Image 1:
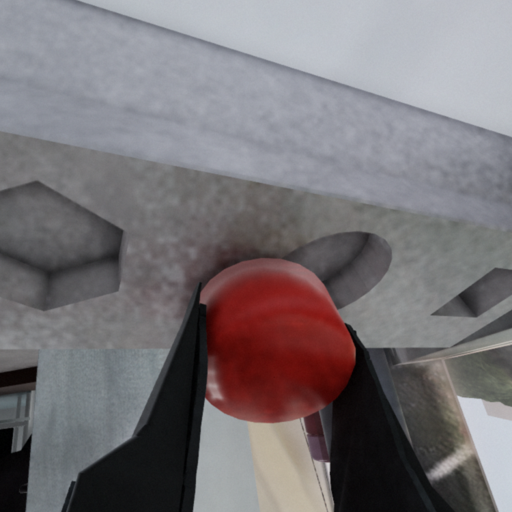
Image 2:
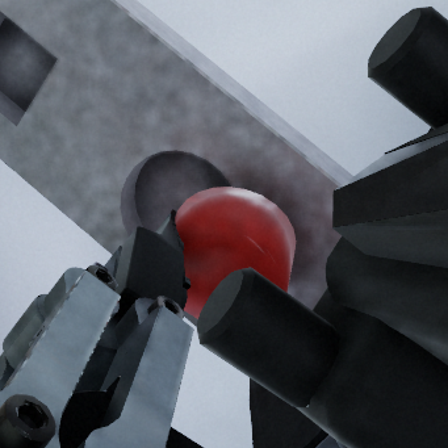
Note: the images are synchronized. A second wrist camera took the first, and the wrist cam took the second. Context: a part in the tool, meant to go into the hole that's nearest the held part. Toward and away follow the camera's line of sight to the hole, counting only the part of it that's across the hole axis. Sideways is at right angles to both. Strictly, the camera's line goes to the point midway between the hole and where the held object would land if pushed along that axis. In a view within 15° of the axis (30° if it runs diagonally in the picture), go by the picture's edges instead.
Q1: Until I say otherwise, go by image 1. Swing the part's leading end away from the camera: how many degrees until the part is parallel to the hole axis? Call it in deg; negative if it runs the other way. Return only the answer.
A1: -21
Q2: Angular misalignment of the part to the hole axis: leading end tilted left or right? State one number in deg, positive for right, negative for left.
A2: 2
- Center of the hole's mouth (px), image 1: [323, 281]
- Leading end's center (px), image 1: [261, 316]
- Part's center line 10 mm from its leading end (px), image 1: [268, 348]
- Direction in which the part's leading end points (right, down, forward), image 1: [0.00, -0.52, 0.86]
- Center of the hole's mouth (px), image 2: [177, 212]
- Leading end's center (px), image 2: [233, 237]
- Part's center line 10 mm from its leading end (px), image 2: [226, 263]
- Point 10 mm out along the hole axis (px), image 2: [165, 223]
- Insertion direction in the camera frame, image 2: [0.34, -0.28, 0.90]
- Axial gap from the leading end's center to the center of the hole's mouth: 5.8 mm
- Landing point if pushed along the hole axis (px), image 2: [239, 230]
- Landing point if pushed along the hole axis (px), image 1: [255, 296]
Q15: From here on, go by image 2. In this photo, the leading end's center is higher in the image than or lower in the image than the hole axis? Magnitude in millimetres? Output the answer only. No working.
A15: 3.2 mm lower
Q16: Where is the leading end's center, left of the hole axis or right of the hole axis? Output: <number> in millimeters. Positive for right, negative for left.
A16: 16.8
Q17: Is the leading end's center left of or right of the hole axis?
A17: Right
